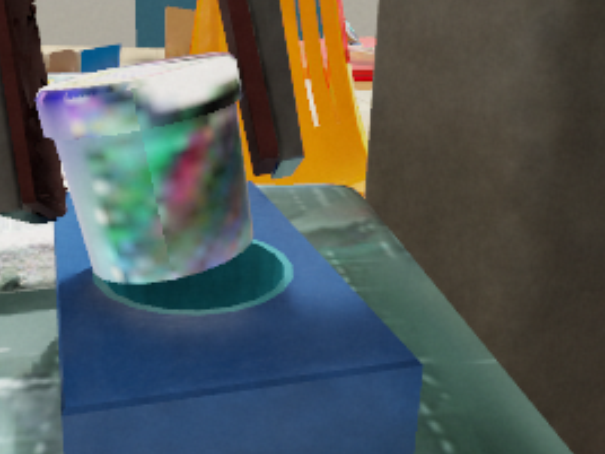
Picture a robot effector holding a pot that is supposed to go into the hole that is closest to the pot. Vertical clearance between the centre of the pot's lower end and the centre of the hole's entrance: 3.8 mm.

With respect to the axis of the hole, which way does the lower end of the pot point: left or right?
Right
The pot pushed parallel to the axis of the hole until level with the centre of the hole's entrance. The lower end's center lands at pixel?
(173, 268)
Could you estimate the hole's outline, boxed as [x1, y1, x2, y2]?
[101, 233, 283, 310]
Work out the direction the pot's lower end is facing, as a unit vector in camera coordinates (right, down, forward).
[0.17, 0.96, 0.24]
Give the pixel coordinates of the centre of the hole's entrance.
(193, 267)
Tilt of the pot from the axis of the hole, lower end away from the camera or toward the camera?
Toward
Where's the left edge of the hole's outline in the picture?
(101, 268)
